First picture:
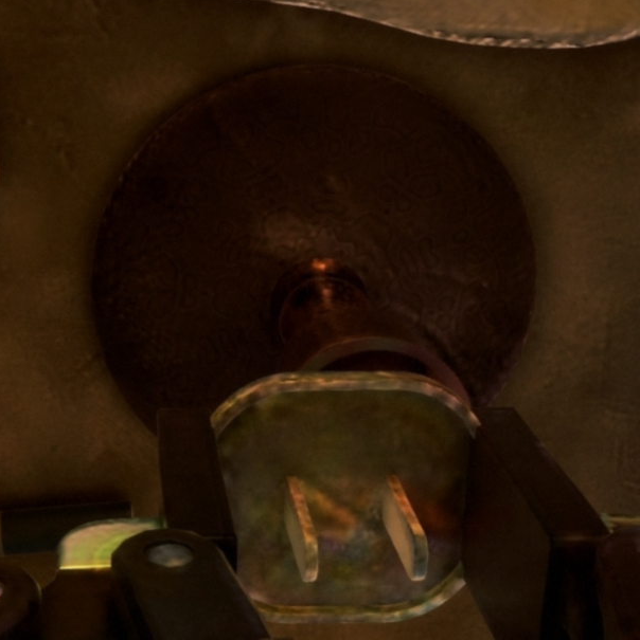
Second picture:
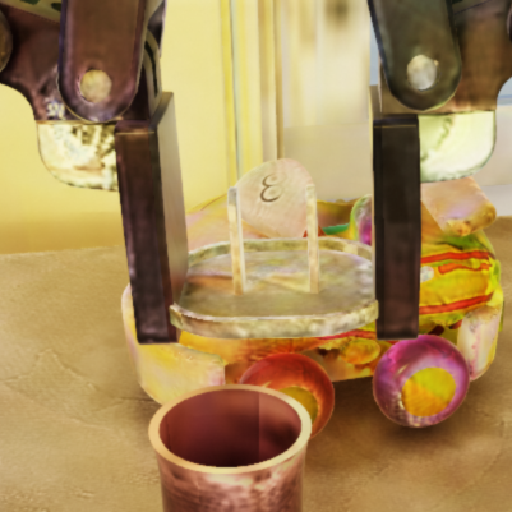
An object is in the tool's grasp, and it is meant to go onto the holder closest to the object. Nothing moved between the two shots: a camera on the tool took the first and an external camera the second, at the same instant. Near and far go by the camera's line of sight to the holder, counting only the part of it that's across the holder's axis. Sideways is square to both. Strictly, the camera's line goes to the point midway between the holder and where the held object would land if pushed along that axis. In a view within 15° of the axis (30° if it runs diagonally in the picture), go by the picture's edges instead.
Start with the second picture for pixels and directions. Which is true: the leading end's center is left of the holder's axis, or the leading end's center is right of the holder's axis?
right
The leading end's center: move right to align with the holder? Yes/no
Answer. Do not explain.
no
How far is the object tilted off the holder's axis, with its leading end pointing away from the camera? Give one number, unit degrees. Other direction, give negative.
-2.7
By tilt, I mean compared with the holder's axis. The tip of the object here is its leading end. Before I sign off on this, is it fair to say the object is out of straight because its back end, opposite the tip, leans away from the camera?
Yes
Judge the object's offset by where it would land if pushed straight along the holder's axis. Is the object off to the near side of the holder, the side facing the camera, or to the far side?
near
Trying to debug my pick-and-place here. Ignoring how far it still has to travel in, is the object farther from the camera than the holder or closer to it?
Closer
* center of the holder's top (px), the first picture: (374, 432)
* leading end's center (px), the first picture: (337, 493)
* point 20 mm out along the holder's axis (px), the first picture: (397, 484)
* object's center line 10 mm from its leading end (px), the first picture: (352, 529)
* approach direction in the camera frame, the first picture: [0.05, -0.25, 0.97]
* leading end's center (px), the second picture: (278, 294)
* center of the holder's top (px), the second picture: (230, 426)
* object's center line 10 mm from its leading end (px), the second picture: (274, 239)
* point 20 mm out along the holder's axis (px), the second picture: (226, 329)
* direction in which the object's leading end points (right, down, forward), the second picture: [0.03, 0.88, 0.47]
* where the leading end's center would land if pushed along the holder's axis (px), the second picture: (280, 432)
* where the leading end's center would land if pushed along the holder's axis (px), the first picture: (313, 419)
